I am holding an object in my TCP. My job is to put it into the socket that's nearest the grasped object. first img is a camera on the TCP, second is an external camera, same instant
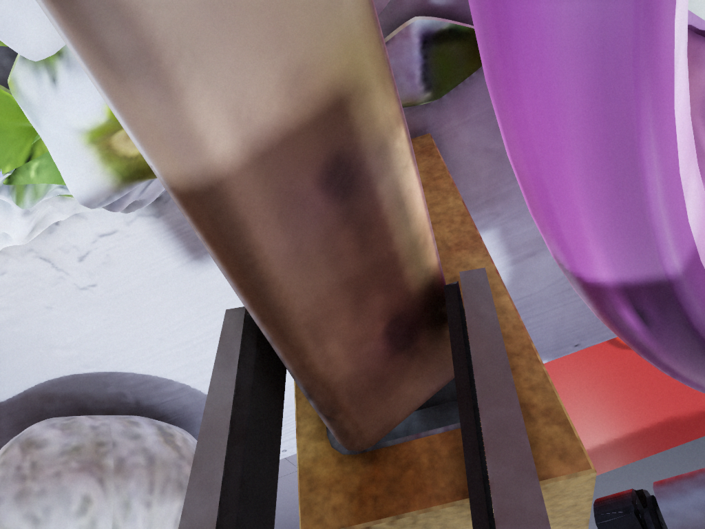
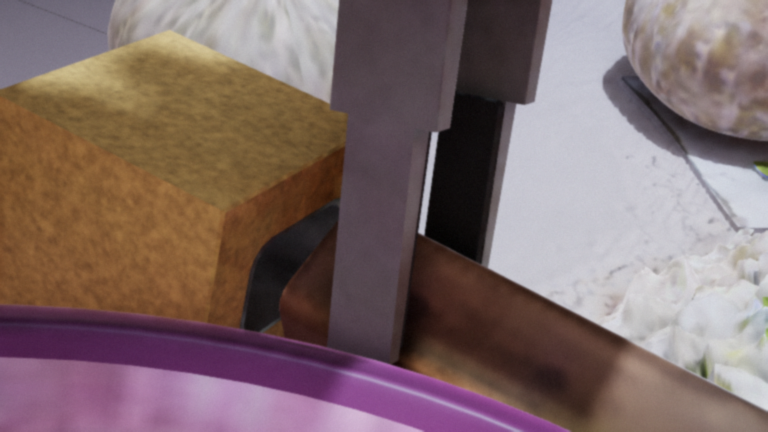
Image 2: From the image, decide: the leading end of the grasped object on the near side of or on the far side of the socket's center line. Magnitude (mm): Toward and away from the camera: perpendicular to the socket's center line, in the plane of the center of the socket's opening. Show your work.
Image 2: leading end at (319, 273), socket at (293, 269)
Image 1: leading end at (383, 377), socket at (399, 385)
Let g be the gap along the axis, d the offset away from image 2's camera, and s the offset downward in image 2
s ≈ -1.8 mm
In image 2 it looks 5.4 mm out along the axis: 0.92 g + 0.4 d = 5.4
In image 1 it looks -2.5 mm across the axis (right is positive): -0.71 d + 0.7 s = -2.5
Solving: g = 5.1 mm, d = 1.7 mm
So: Far side, 1.7 mm

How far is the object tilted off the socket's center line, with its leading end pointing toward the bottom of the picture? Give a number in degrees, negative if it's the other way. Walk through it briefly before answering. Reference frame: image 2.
Leading end at (319, 273)
50 mm back along its center line: (527, 382)
If it were straight, that would be at (527, 381)
The difference has a component of 1.2 px toward the bottom of the picture
At about 5.06 px/mm, that's 1.2 / 5.06 = 0.2 mm
Its back end leans asin(0.2 / 50) = 0° that way
So: 0

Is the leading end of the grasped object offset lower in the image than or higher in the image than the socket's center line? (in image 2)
Higher

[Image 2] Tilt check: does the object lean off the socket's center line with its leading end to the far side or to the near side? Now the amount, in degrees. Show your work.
Leading end at (319, 273)
50 mm back along its center line: (527, 382)
If it were straight, that would be at (527, 381)
The difference has a component of 0.9 px to the far side
At about 1.08 px/mm, that's 0.9 / 1.08 = 0.8 mm
Its back end leans asin(0.8 / 50) = 1° that way, so its leading end points to the near side
So: Near side, 1°

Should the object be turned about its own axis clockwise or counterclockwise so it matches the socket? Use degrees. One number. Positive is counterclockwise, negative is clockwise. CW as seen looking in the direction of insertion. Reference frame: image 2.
-27
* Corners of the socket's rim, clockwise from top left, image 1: (326, 360), (455, 325), (488, 415), (335, 454)
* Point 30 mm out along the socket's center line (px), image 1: (363, 299)
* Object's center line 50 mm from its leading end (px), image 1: (297, 194)
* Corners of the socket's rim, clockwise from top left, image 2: (257, 250), (343, 197), (324, 285), (240, 345)
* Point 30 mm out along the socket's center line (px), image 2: (413, 332)
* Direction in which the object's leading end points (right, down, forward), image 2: [-0.84, -0.42, 0.34]
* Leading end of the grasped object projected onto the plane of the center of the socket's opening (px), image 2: (300, 263)
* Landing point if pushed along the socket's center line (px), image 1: (388, 390)
